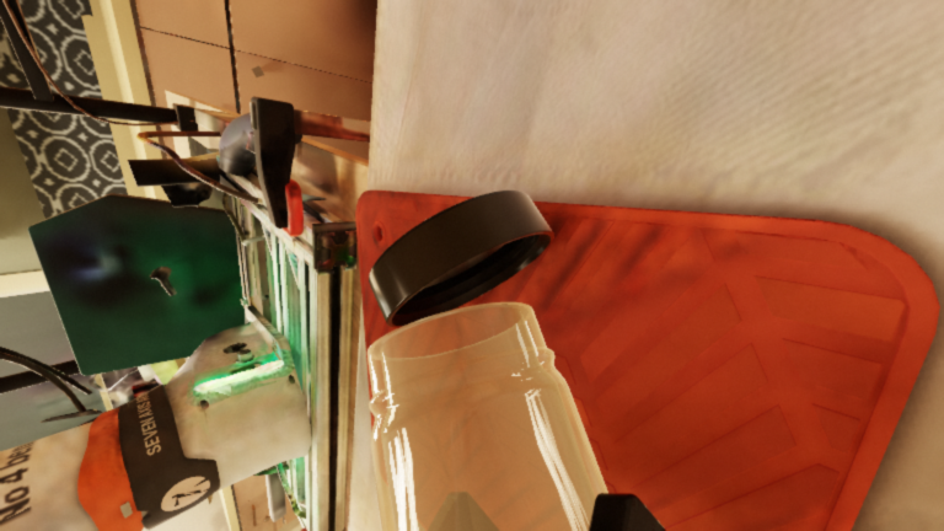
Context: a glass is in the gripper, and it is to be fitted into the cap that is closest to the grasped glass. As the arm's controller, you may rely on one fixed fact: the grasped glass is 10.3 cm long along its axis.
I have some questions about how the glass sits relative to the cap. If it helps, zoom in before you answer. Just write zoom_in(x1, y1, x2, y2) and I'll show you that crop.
zoom_in(190, 1, 720, 531)
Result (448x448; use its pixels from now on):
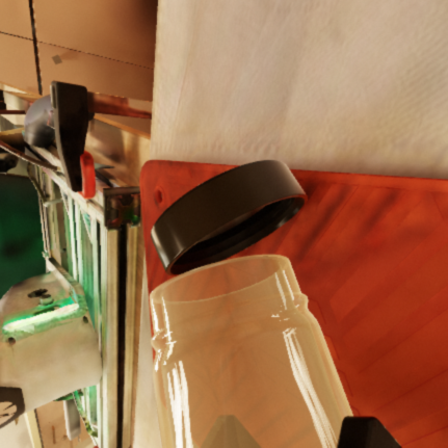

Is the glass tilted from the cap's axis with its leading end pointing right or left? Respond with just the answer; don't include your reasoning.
Right

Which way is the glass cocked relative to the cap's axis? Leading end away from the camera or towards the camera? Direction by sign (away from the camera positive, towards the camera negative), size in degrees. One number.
10

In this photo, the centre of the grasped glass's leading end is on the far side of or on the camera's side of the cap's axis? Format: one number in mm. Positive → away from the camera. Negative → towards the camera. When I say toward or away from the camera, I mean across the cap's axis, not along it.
3.0
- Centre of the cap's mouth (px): (239, 239)
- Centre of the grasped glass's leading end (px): (222, 282)
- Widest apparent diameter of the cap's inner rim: 152 px
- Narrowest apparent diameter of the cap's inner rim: 30 px
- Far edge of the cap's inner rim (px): (241, 250)
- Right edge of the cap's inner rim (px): (303, 205)
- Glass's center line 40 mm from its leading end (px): (259, 432)
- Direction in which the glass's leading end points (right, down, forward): [-0.26, -0.87, 0.41]
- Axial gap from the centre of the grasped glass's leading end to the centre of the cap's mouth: 9.3 mm
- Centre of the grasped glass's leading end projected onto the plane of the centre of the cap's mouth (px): (209, 256)
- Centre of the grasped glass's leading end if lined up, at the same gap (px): (253, 264)
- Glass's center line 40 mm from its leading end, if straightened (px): (286, 410)
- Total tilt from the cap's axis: 15 deg
